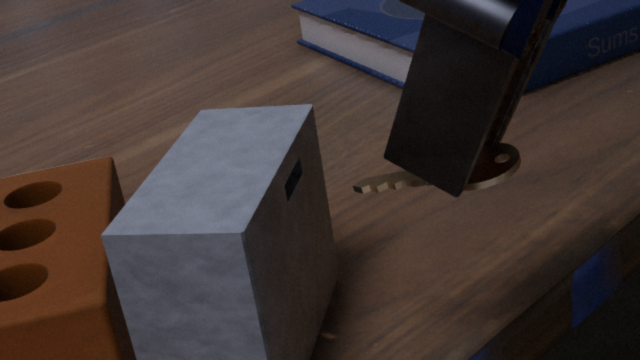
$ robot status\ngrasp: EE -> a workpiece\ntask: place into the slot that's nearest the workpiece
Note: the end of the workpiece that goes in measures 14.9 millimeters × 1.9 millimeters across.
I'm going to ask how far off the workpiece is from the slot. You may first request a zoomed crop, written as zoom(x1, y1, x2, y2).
zoom(250, 10, 600, 360)
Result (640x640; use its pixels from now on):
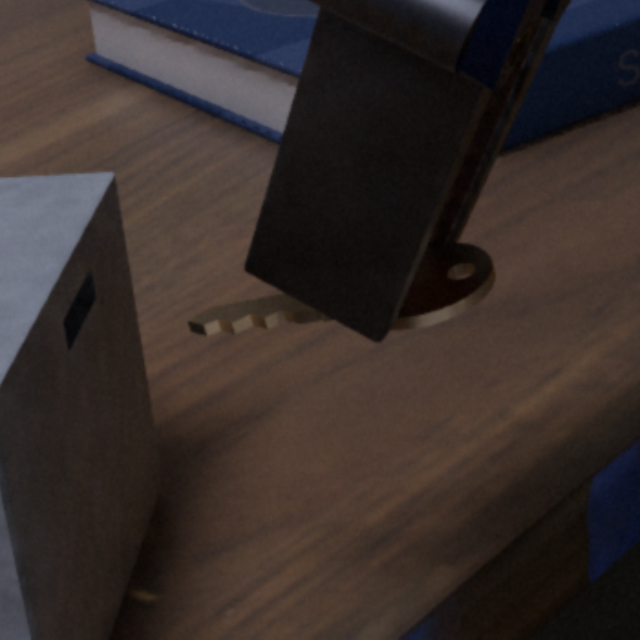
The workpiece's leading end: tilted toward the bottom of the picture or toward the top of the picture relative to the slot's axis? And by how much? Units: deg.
7.9° down
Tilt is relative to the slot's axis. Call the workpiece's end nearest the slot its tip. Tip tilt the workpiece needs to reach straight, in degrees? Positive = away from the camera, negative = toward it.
-5.4°
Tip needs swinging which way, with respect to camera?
Toward the camera.
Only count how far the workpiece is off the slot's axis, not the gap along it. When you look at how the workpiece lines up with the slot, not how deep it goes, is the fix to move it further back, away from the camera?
Yes
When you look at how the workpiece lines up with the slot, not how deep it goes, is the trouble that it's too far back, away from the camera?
No
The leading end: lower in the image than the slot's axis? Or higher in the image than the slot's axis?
Lower
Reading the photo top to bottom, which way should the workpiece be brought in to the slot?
Toward the top
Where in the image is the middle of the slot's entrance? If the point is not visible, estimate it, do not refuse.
[80, 308]
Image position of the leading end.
[189, 325]
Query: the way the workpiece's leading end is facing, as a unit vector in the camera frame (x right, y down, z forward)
[-0.93, 0.17, 0.34]
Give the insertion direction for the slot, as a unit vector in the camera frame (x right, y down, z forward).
[-0.97, 0.03, 0.25]
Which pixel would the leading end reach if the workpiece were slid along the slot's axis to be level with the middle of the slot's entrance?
[72, 328]
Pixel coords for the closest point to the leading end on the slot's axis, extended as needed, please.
[195, 305]
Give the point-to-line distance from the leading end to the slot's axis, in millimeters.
5.5
